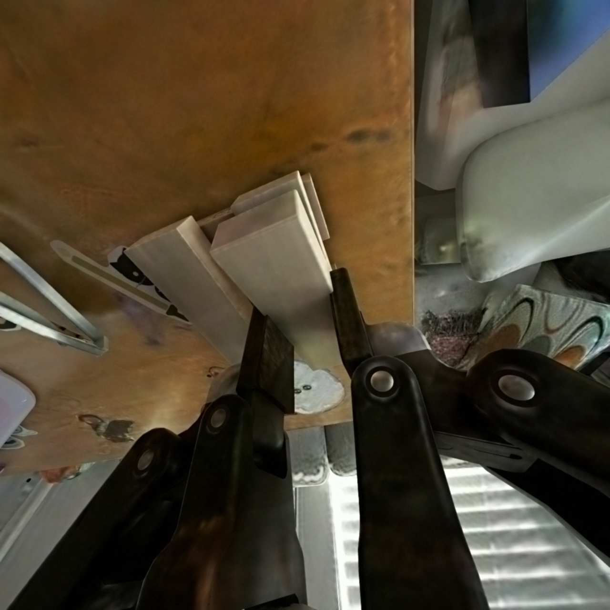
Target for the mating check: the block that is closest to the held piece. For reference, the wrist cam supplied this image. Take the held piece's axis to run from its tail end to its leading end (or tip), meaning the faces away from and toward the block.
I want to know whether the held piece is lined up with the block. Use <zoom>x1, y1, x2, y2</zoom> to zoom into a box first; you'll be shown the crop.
<zoom>160, 130, 510, 480</zoom>
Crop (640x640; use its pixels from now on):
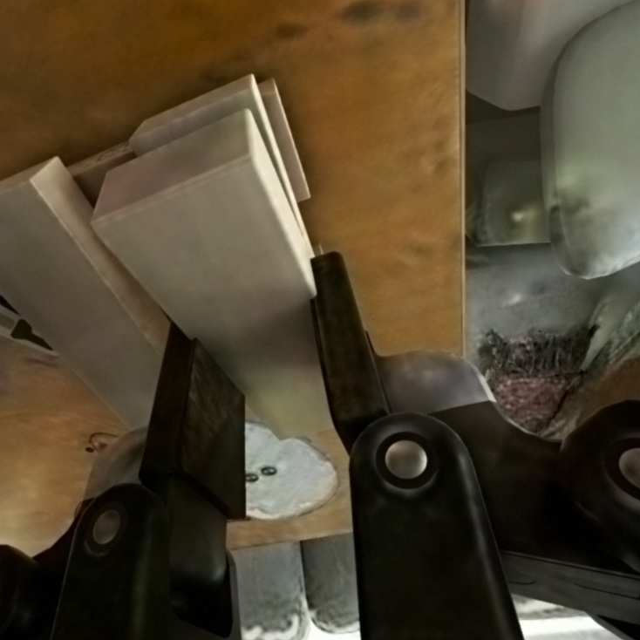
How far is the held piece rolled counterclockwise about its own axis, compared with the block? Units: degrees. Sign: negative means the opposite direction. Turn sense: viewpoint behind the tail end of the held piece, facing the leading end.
2
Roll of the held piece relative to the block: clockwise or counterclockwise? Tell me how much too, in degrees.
Counterclockwise, 2 degrees
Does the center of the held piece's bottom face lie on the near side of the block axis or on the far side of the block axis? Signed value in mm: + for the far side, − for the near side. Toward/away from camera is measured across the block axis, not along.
-0.6
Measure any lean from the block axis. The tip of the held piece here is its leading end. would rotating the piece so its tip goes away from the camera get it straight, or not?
yes
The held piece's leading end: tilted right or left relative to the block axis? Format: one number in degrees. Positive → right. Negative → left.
-3
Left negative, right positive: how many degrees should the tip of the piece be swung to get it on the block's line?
3°
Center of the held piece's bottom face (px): (265, 297)
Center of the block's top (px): (262, 281)
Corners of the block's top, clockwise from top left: (124, 139), (254, 83), (352, 374), (267, 396)
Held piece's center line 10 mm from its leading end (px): (269, 333)
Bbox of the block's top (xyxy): [124, 83, 352, 396]
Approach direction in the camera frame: [-0.02, -0.62, 0.78]
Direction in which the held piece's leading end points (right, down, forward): [-0.08, -0.75, 0.66]
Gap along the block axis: 7.2 mm
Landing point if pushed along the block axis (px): (264, 279)
